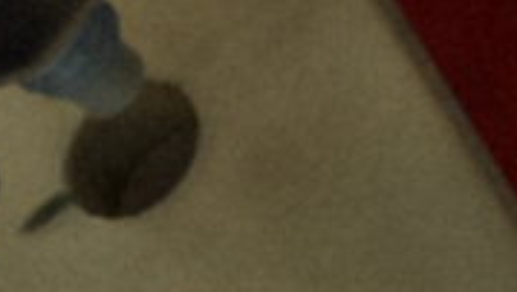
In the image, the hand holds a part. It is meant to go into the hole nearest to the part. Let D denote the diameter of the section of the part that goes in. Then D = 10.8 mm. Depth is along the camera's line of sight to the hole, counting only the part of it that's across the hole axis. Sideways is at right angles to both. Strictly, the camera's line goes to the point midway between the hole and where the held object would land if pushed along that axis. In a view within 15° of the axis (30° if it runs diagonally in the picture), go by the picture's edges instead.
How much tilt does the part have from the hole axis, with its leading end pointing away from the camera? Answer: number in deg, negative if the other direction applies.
-3
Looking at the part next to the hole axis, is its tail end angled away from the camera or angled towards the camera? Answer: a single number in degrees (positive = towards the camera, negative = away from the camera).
-3
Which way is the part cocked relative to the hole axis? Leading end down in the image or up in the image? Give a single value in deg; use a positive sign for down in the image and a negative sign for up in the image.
-2
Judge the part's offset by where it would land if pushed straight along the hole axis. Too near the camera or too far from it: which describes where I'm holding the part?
Too near the camera.
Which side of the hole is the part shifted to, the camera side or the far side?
The camera side, 5 mm.
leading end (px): (114, 85)
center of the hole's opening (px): (130, 148)
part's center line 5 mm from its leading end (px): (83, 59)
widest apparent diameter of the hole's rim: 154 px
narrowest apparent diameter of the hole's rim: 113 px
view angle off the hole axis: 43°
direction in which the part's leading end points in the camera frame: [0.61, 0.44, 0.66]
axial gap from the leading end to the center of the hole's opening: 13 mm
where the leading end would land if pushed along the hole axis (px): (183, 149)
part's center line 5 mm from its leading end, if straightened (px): (86, 59)
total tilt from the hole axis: 4°
